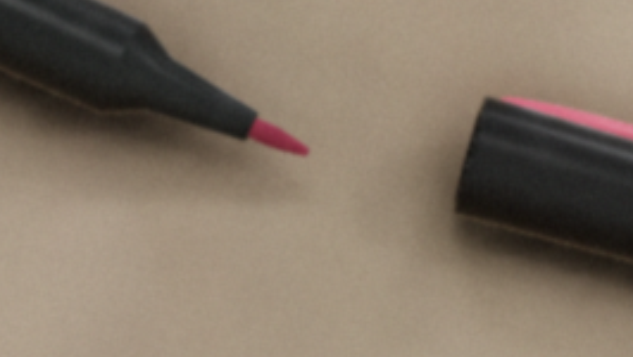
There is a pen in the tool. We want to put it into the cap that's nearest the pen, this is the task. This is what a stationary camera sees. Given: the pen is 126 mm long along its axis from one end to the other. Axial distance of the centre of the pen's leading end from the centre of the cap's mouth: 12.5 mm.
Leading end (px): (309, 153)
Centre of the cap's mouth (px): (468, 154)
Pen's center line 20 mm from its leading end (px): (72, 44)
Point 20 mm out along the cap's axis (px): (227, 85)
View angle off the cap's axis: 88 deg
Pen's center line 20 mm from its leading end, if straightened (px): (58, 83)
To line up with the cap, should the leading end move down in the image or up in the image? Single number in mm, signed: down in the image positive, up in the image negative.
-3.6
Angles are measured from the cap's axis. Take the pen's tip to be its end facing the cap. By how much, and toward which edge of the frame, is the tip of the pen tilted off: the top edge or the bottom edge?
10° toward the bottom edge
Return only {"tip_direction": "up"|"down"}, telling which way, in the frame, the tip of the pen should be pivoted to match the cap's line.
{"tip_direction": "up"}
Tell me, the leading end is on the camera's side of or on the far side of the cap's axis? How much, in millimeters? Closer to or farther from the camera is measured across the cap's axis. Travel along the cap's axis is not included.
Unclear from this view: probably between 13.0 mm to the camera's side and 8.0 mm to the far side. A closer look or another angle would help.
